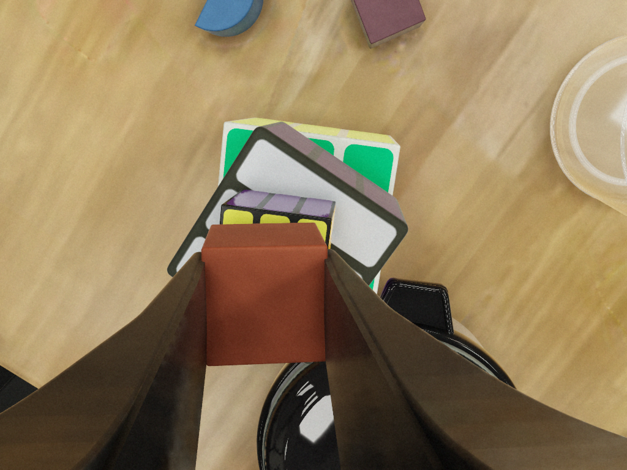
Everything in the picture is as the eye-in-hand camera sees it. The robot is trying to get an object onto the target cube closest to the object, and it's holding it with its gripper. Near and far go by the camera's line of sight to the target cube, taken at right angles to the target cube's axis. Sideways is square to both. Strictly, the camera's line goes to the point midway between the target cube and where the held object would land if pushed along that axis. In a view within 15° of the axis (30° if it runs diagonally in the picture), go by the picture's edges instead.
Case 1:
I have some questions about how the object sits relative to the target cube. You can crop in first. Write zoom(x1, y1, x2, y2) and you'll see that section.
zoom(140, 160, 360, 380)
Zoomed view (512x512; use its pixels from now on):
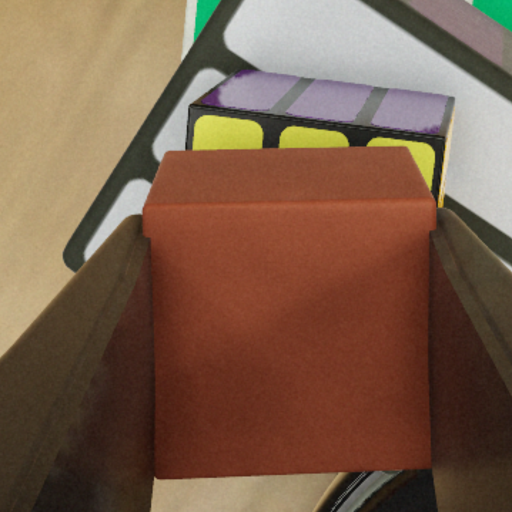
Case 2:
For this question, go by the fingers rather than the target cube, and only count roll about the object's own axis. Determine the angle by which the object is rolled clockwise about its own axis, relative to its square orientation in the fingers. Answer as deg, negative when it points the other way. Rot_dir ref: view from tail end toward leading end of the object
-0.4
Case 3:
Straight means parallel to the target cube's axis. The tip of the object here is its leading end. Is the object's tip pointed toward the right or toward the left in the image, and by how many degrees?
Toward the left, 8.1°
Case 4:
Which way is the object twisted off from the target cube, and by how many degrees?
Counterclockwise, 6.9°
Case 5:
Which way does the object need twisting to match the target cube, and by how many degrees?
Clockwise, 6.9°
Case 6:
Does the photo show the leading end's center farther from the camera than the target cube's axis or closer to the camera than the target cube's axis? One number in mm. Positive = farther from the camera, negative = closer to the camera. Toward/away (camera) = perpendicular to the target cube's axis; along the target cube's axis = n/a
0.4
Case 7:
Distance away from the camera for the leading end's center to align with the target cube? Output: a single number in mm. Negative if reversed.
-0.4
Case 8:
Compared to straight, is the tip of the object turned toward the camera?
No
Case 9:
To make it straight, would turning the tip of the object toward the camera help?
Yes
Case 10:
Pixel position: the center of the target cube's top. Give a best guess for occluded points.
(303, 245)
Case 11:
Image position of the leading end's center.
(289, 264)
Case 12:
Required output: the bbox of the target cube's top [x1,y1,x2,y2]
[166, 102, 447, 383]
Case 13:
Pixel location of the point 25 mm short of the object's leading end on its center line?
(293, 340)
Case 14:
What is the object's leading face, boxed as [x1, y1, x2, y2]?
[163, 144, 409, 382]
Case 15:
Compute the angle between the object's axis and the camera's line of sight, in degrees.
15.6 degrees
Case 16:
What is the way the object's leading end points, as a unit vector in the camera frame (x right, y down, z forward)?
[-0.09, -0.21, 0.97]
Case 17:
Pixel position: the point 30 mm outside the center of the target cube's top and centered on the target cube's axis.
(255, 332)
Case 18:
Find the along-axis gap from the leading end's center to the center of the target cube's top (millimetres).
7.0 mm
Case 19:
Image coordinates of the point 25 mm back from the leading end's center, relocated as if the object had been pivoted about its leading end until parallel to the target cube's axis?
(246, 342)
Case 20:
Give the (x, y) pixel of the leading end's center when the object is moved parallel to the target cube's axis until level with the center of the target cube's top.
(299, 247)
